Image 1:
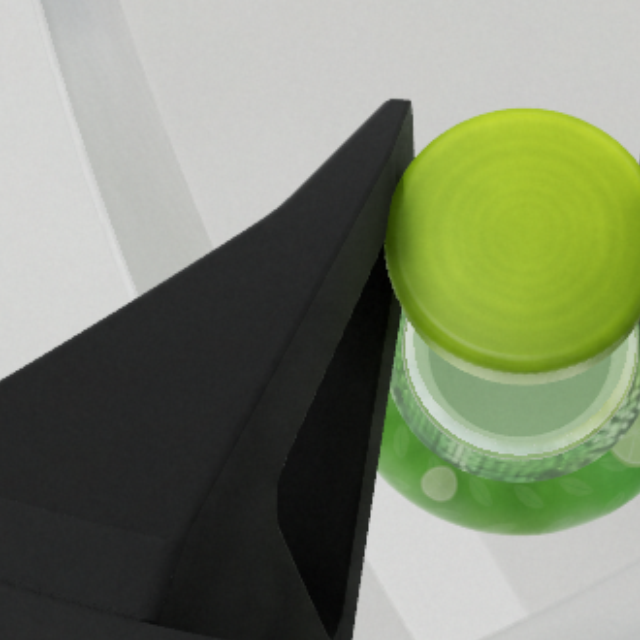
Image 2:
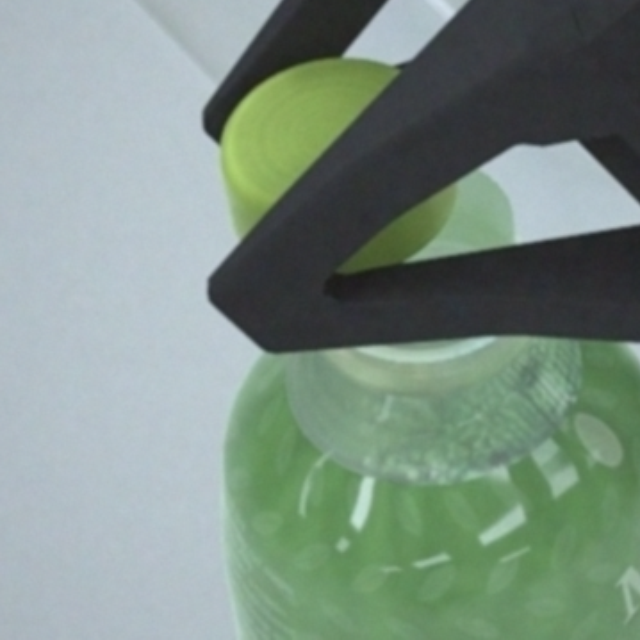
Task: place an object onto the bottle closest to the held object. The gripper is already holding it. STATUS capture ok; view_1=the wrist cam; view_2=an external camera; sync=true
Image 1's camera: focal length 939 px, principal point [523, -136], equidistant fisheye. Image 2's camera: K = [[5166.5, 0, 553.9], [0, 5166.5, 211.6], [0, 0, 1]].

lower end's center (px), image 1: [524, 256]
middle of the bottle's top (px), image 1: [520, 338]
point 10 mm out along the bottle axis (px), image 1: [521, 332]
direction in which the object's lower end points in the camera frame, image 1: [-0.01, 0.59, 0.81]
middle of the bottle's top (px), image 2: [417, 226]
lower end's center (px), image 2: [343, 195]
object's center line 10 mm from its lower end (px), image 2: [332, 143]
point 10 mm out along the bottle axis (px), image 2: [411, 174]
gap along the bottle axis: 7.1 mm
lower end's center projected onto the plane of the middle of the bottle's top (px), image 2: [348, 232]
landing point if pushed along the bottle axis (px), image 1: [523, 266]
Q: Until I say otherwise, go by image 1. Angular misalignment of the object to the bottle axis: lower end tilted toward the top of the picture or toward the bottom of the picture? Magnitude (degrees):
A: down, 3°
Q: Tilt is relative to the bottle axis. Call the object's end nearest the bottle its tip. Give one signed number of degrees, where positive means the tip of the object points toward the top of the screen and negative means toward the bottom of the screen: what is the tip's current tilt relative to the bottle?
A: -3
